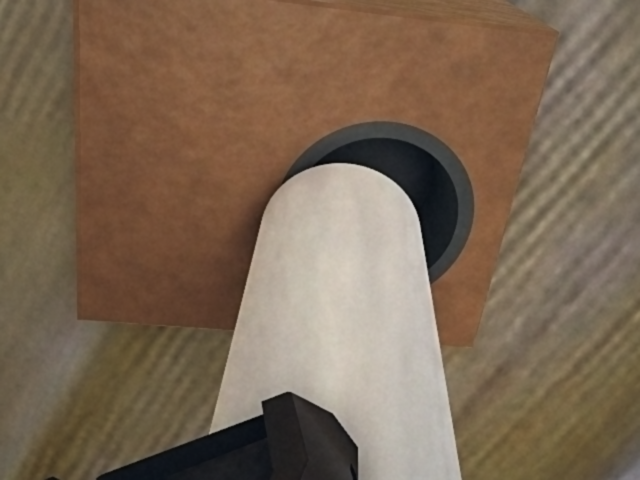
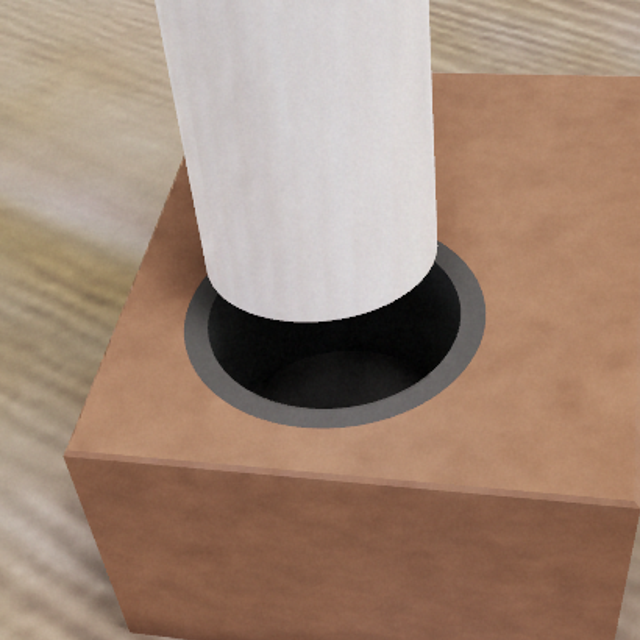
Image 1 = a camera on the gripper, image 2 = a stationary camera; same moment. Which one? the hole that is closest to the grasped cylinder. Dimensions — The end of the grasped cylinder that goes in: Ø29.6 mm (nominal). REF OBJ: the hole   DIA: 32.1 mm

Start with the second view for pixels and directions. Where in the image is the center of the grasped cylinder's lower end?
(320, 252)
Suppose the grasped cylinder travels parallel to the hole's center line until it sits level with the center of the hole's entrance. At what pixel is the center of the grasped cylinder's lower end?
(323, 278)
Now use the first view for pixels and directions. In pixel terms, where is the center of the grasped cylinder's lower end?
(340, 236)
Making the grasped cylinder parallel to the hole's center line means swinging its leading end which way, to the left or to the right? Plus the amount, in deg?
7 deg left
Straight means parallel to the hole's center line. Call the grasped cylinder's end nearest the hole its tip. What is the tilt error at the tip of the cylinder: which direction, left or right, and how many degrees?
Right, 7°
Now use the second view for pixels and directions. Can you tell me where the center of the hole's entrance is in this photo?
(332, 315)
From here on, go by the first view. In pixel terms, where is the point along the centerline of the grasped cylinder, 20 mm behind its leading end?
(337, 295)
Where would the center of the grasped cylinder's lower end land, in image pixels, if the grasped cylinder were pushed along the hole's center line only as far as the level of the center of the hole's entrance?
(338, 226)
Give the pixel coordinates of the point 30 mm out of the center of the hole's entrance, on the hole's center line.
(401, 302)
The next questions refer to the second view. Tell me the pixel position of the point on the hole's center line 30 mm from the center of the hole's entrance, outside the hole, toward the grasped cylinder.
(312, 113)
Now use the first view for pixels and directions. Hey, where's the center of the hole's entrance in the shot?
(374, 218)
